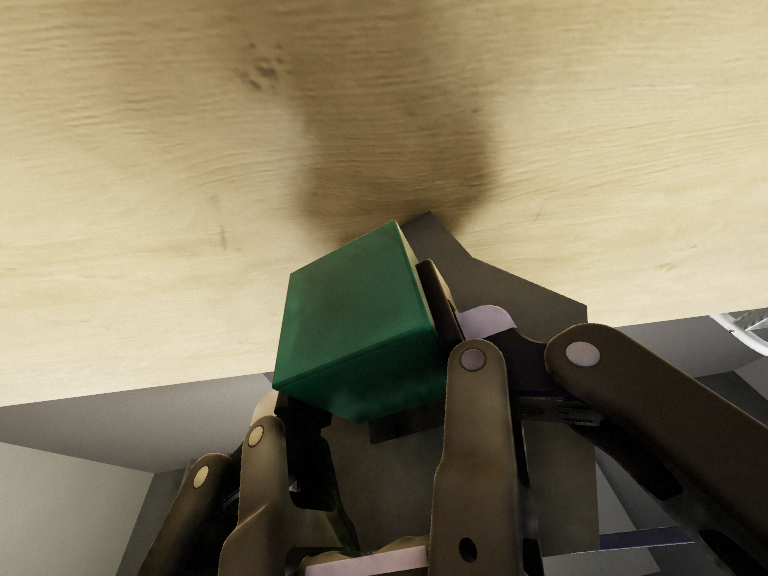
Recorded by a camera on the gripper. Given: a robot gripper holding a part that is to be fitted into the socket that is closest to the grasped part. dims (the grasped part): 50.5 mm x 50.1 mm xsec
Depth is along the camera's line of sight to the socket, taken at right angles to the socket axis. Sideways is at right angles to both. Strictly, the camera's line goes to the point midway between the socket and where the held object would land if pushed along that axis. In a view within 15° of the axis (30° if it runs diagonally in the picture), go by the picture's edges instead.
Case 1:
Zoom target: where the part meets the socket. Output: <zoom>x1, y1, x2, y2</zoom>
<zoom>260, 250, 540, 530</zoom>
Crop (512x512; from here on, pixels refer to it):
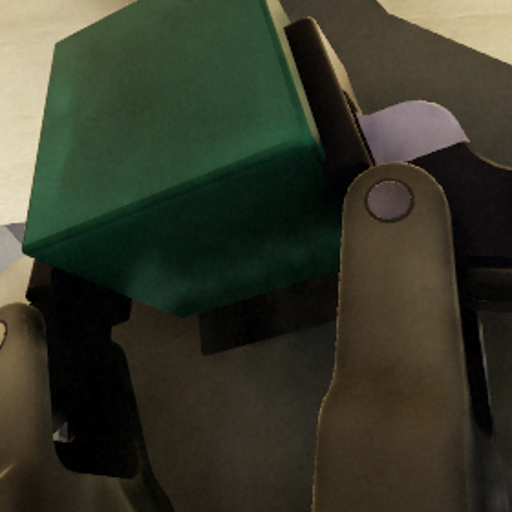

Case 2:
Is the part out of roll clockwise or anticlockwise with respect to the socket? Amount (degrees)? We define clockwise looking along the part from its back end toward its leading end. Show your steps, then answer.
Across its leading end, its midline runs from [174, 220] to [351, 152]
Matched to the socket, that would run from [174, 219] to [351, 153]
So it's rolled about 1° anticlockwise
Answer: 1° anticlockwise

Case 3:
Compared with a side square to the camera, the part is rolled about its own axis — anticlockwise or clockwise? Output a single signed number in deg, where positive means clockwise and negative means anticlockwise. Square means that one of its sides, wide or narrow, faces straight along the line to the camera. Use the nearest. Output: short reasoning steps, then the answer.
Across its leading end, its midline runs from [174, 220] to [351, 152]
Square to the camera, that would run from [188, 262] to [324, 118]
So it's rolled about 29° clockwise
Answer: 29

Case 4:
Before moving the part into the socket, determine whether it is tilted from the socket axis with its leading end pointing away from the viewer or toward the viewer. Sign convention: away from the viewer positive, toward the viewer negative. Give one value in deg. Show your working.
If it were straight, the part would be seen about 33° from end-on
It's seen about 34° from end-on
Its back end leans 34 - 33 = 1° away from the viewer, so its leading end points toward the viewer
Answer: -1

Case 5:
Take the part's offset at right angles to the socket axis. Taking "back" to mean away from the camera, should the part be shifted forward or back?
forward

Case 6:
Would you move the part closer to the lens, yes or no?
Yes
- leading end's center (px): [258, 188]
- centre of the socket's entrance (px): [282, 211]
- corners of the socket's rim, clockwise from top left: [183, 158], [349, 90], [434, 292], [201, 358]
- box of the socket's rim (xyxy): [183, 90, 434, 358]
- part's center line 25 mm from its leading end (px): [212, 142]
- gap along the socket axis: 9.2 mm
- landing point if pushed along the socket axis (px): [272, 201]
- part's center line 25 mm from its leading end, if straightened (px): [212, 143]
